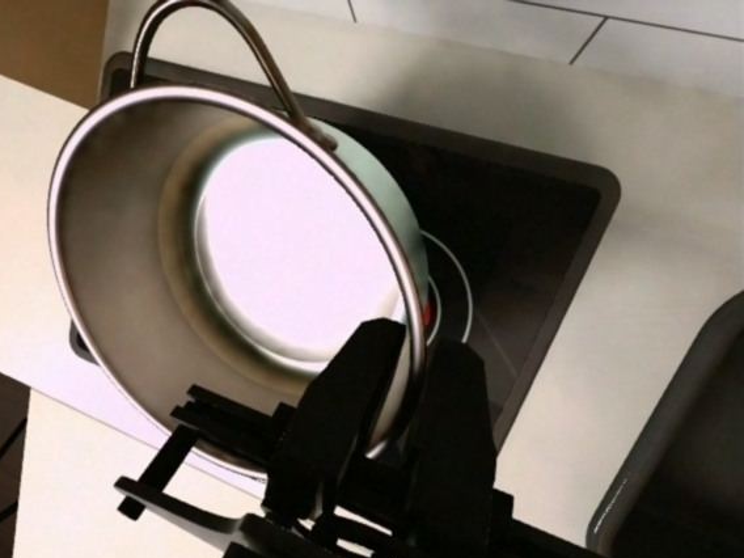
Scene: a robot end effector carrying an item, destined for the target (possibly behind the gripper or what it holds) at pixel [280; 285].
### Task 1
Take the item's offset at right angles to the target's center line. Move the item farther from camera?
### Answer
Yes
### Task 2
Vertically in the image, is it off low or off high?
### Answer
High
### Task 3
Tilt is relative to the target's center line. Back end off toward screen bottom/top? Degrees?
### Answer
Toward screen bottom, 14.7°
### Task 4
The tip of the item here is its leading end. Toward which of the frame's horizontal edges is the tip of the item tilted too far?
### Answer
Toward the top edge
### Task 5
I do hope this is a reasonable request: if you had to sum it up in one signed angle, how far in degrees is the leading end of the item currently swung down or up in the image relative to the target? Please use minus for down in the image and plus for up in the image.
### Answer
+14.7°
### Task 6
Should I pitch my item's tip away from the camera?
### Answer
Yes.
